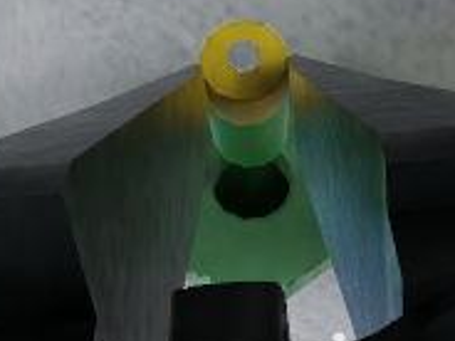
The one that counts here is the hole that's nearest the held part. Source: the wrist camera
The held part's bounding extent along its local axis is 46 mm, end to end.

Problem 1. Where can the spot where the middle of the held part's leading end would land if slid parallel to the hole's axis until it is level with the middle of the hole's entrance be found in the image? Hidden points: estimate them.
x=251, y=149
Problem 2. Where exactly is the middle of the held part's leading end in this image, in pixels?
x=250, y=133
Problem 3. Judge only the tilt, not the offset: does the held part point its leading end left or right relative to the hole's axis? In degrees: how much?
0 degrees
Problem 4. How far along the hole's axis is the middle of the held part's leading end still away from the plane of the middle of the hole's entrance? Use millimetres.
Can't tell exactly from nearly end-on: probably 0 to 18 mm. A side view would help.
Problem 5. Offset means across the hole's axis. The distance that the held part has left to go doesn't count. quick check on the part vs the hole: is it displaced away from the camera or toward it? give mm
away from the camera, 7.1 mm
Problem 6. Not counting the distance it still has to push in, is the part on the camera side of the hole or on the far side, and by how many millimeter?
On the far side, 7.1 mm.
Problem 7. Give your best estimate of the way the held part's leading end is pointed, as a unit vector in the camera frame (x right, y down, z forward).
[-0.05, 0.32, 0.95]
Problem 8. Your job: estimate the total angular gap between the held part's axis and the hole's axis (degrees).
1 degree
